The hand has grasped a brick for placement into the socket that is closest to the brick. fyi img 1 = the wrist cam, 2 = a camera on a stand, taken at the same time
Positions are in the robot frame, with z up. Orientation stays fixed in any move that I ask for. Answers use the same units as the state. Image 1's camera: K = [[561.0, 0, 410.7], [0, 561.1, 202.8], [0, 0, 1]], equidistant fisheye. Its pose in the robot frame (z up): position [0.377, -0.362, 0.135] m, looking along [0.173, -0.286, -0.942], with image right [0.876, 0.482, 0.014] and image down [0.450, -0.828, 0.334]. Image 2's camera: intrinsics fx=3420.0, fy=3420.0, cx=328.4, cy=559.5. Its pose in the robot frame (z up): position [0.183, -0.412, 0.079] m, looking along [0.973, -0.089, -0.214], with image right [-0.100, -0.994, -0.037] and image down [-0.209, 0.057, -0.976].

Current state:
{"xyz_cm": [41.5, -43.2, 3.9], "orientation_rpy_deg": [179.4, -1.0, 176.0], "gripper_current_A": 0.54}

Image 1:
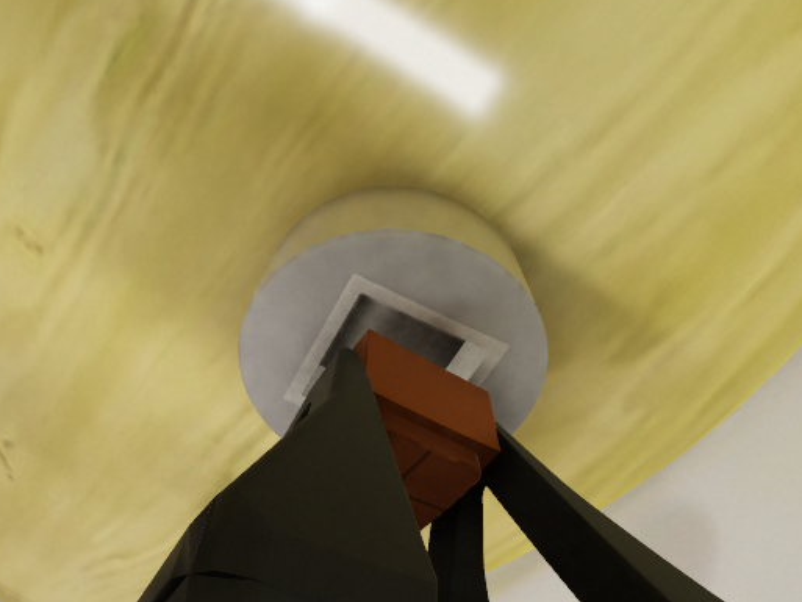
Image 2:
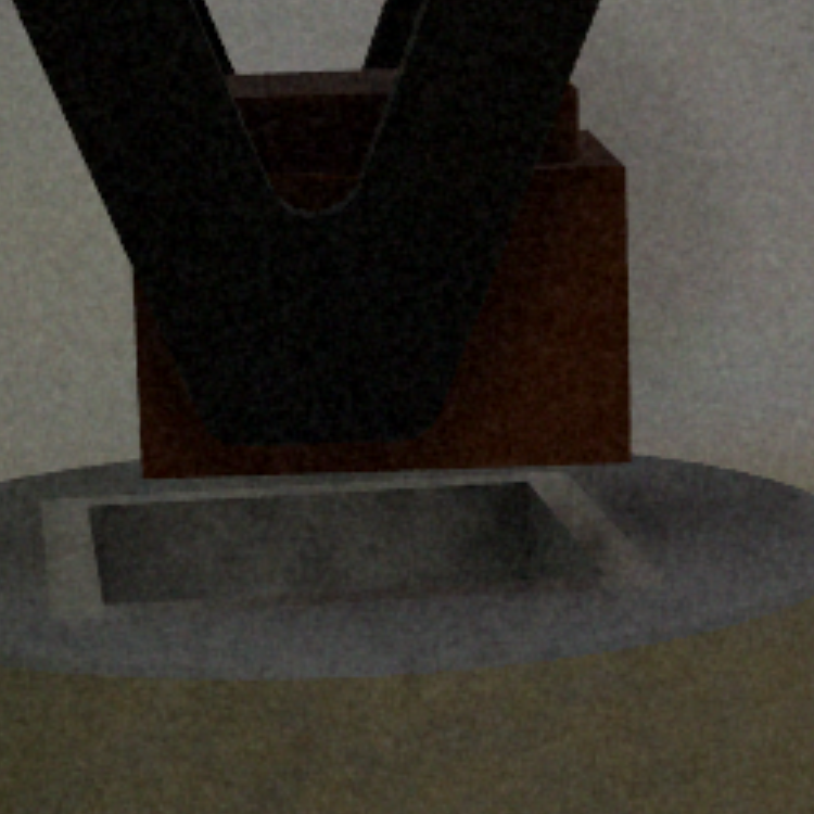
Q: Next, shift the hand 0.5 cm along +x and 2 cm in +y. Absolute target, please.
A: [42.0, -41.2, 3.9]
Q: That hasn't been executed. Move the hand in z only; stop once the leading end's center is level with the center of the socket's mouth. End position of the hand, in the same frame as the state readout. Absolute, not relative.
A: [41.5, -43.2, 3.2]
